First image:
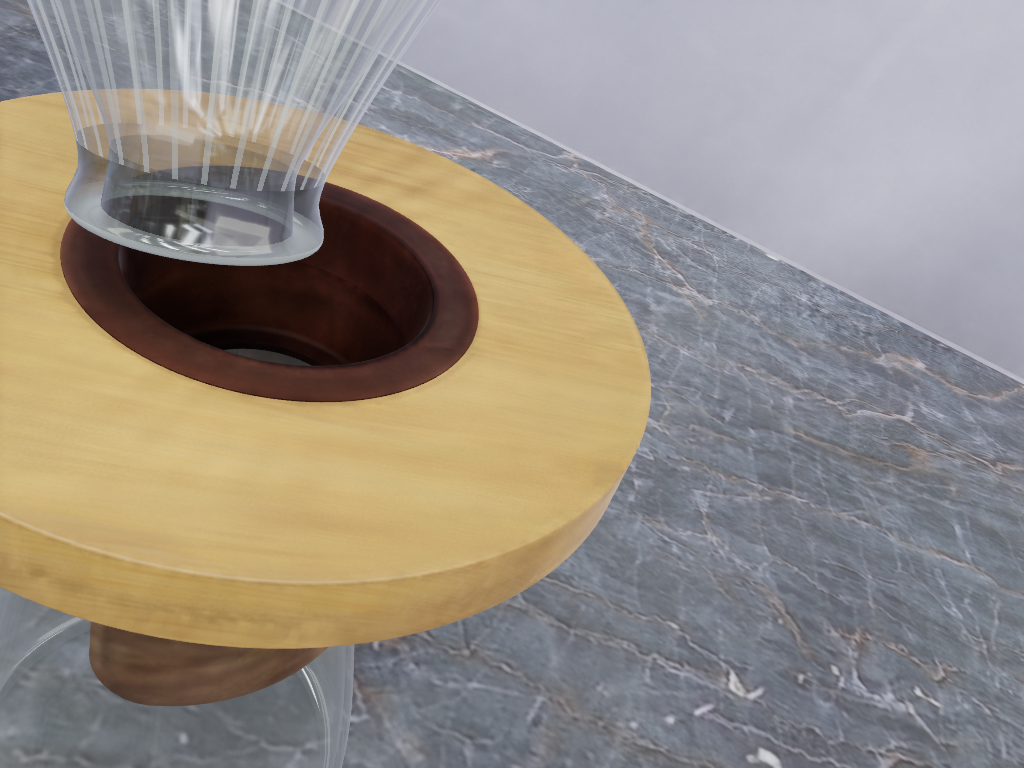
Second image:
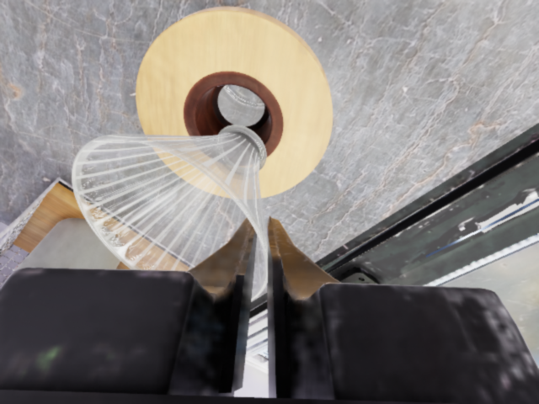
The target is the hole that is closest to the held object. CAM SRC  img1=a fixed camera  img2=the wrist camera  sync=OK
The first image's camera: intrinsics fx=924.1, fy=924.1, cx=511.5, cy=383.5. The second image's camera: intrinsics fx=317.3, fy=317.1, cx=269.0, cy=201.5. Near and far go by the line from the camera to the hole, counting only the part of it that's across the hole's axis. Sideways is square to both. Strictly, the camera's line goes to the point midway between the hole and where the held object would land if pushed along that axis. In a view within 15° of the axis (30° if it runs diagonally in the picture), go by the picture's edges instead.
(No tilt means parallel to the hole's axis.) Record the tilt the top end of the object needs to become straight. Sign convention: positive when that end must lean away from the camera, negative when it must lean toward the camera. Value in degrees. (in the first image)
-15°

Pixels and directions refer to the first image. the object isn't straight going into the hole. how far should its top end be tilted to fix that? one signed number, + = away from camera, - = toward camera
-15°

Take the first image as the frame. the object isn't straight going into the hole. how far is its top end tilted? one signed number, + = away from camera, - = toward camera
+15°

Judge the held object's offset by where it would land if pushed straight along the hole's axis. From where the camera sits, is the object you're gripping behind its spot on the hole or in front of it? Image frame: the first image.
In front

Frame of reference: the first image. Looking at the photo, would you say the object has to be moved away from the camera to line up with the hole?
Yes

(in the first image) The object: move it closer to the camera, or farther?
Farther

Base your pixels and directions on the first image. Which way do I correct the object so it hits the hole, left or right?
right

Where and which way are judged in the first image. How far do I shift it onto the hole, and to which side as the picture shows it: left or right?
12.6 mm to the right
